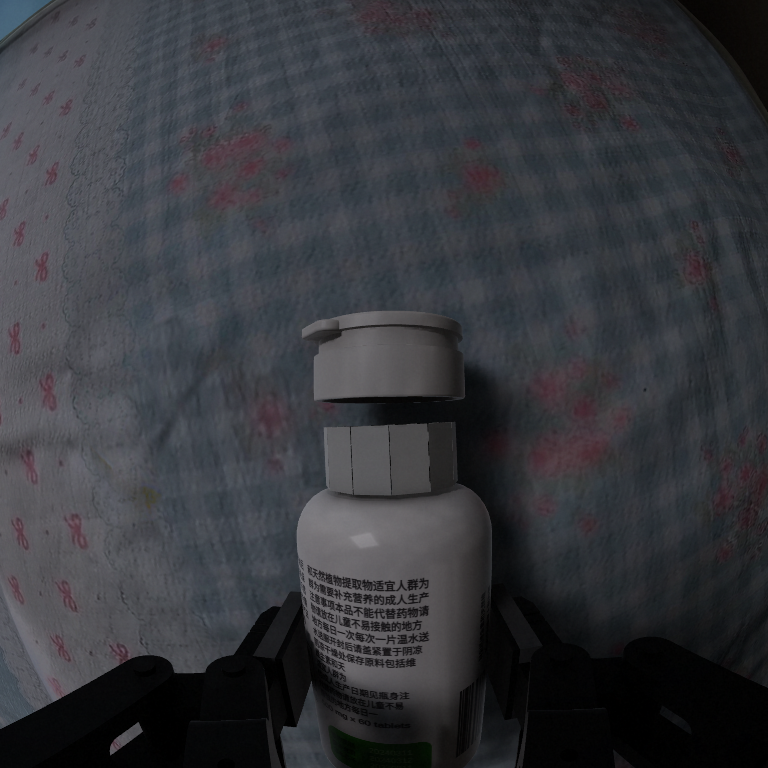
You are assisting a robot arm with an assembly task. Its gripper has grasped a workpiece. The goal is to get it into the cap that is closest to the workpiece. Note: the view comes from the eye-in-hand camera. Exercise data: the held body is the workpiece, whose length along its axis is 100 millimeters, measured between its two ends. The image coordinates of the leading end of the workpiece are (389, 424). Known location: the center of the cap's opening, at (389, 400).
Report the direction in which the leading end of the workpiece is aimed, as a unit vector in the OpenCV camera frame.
[-0.04, -0.99, 0.10]
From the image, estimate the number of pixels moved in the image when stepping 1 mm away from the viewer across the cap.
0.2
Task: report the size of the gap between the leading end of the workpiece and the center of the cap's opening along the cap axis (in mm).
6 mm
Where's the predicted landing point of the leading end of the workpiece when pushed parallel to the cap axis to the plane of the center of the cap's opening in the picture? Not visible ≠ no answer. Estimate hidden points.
(389, 400)
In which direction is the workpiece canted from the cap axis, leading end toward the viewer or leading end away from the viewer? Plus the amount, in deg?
Away, 1°
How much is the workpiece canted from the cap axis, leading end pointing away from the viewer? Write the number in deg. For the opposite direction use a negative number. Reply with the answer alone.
1
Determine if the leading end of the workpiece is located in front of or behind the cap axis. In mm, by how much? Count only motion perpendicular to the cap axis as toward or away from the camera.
Unclear from this view: probably between 16 mm in front and 6 mm behind. I'd look again from closer, or from another side.
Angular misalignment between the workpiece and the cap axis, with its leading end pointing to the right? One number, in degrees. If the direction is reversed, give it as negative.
-1
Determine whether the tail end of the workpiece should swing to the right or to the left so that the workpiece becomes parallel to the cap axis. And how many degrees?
Left, 1°
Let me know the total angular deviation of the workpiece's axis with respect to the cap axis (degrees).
1°
